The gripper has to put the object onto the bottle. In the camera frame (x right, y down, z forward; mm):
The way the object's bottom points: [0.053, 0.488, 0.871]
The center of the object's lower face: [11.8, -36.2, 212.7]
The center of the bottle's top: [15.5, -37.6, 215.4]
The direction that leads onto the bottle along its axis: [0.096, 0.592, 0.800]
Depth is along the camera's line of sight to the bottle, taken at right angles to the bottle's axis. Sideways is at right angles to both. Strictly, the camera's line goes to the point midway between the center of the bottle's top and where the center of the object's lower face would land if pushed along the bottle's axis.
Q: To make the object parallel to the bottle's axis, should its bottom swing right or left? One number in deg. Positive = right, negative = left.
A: +2.4
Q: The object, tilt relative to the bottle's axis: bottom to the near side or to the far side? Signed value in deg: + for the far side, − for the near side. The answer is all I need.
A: +7.3
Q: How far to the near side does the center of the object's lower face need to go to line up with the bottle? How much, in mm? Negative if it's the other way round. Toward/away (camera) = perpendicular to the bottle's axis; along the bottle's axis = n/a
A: -3
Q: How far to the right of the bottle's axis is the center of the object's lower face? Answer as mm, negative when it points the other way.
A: -4
